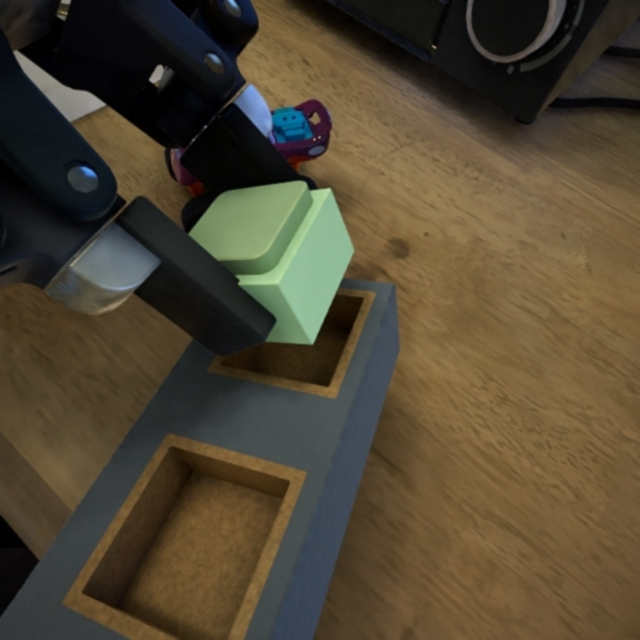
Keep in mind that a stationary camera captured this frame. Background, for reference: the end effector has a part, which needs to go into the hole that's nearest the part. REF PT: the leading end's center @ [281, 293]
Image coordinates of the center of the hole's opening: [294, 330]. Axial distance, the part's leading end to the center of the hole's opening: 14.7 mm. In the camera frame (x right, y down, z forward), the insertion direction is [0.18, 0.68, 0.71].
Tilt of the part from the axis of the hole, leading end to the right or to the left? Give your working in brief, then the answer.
Leading end at [281, 293]
20 mm back along its center line: [246, 233]
If it were straight, that would be at [260, 230]
The difference has a component of 14.6 px to the left
At about 4.39 px/mm, that's 14.6 / 4.39 = 3.3 mm
Its back end leans asin(3.3 / 20) = 9° that way, so its leading end points to the right
Final answer: Right

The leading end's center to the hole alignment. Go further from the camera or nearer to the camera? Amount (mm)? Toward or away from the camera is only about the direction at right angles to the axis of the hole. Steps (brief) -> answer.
Leading end at [281, 293], hole at [294, 330]
Gap along the axis ≈ 14.7 mm
Pushed straight in, it lands at [294, 331]
Its miss has a component of 0.6 px nearer to the camera
Scale that way ≈ 2.52 px/mm
Offset = 0.6 / 2.52 = 0.2 mm
Final answer: Further, 0.2 mm

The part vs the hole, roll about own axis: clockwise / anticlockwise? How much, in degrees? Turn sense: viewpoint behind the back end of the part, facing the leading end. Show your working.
Across its leading end, its midline runs from [234, 293] to [335, 293]
Matched to the hole, that would run from [234, 293] to [336, 293]
So it's rolled about 1° clockwise
Final answer: Clockwise, 1 degree

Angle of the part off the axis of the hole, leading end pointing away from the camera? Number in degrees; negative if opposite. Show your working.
Leading end at [281, 293]
20 mm back along its center line: [246, 233]
If it were straight, that would be at [260, 230]
The difference has a component of 2.7 px further from the camera
At about 2.39 px/mm, that's 2.7 / 2.39 = 1.1 mm
Its back end leans asin(1.1 / 20) = 3° that way, so its leading end points nearer to the camera
Final answer: -3

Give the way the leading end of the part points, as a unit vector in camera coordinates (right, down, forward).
[0.35, 0.65, 0.67]
